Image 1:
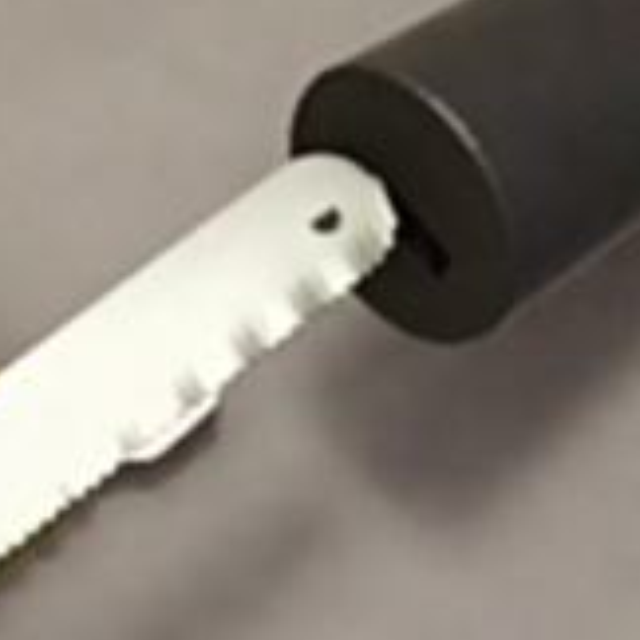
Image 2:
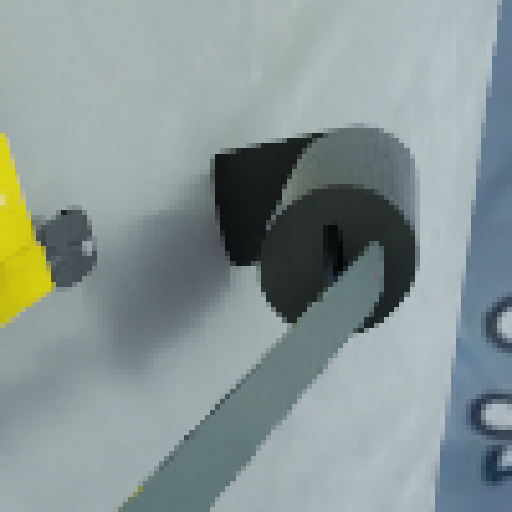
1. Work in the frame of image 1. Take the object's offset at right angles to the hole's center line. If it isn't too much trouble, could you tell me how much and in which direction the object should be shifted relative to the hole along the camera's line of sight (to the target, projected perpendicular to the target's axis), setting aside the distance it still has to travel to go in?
8 mm away from the camera
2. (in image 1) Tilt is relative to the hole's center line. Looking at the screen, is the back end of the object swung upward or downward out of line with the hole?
downward
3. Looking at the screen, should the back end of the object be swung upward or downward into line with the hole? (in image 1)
upward
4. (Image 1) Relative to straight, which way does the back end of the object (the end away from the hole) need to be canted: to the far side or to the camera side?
Camera side
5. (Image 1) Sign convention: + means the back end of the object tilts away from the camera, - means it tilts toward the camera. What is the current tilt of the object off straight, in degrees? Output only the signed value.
+14
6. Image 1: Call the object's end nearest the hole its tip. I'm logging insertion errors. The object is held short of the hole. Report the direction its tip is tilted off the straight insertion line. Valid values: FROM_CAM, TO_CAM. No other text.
TO_CAM
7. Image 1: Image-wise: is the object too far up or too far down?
Too far up
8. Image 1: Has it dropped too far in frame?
No
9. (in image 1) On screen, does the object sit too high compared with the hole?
Yes
